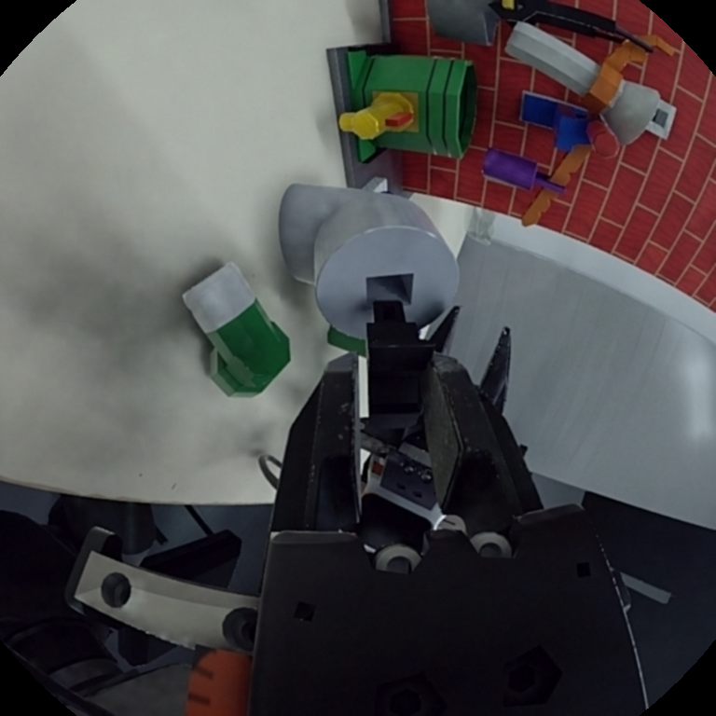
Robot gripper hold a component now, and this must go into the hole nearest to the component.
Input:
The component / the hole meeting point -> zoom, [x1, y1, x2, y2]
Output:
[270, 210, 490, 430]
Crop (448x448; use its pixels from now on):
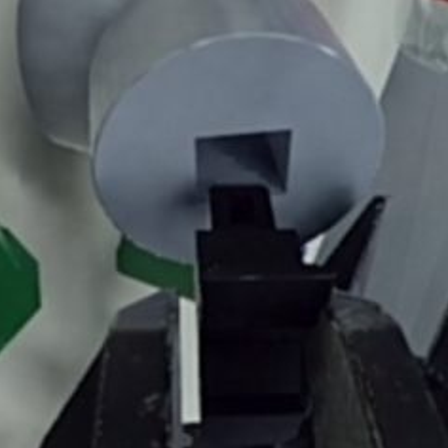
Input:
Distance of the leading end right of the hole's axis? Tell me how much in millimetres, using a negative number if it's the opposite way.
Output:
-3.0
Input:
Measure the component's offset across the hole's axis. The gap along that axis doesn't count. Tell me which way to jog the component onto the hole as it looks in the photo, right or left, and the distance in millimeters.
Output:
Right, 3.0 millimeters
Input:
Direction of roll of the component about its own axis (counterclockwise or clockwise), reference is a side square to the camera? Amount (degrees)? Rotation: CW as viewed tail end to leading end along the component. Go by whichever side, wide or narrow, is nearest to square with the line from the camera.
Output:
clockwise, 8°
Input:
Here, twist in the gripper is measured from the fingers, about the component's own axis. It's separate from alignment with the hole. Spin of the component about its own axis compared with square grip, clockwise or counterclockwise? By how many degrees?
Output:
clockwise, 1°
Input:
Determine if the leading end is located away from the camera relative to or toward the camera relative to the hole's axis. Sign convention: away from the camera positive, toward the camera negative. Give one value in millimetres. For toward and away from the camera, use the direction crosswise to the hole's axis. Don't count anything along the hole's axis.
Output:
4.6
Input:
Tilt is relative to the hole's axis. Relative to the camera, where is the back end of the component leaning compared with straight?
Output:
Toward the camera
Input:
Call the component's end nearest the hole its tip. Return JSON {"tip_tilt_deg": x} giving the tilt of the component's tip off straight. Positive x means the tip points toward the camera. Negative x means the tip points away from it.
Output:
{"tip_tilt_deg": -5}
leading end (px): [236, 198]
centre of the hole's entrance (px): [243, 167]
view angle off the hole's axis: 41°
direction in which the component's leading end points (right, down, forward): [-0.01, -0.74, 0.67]
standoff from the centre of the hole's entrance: 3.6 mm
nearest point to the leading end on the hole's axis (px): [246, 178]
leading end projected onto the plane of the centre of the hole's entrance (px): [233, 187]
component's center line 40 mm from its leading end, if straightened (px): [279, 364]
